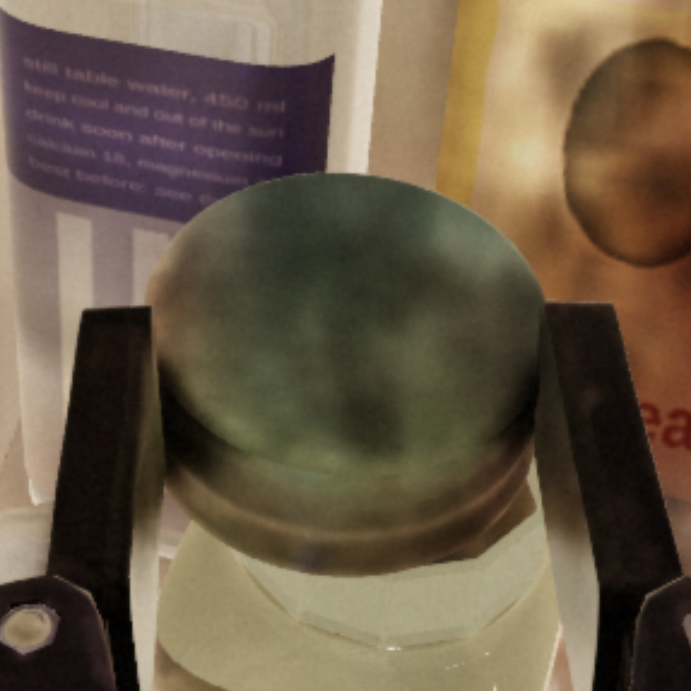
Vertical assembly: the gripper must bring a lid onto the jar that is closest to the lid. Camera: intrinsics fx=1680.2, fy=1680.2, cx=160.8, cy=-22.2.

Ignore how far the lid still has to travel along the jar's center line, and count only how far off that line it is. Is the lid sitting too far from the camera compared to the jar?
No

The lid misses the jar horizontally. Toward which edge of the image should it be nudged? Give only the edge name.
right

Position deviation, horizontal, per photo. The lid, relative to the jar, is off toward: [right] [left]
Left
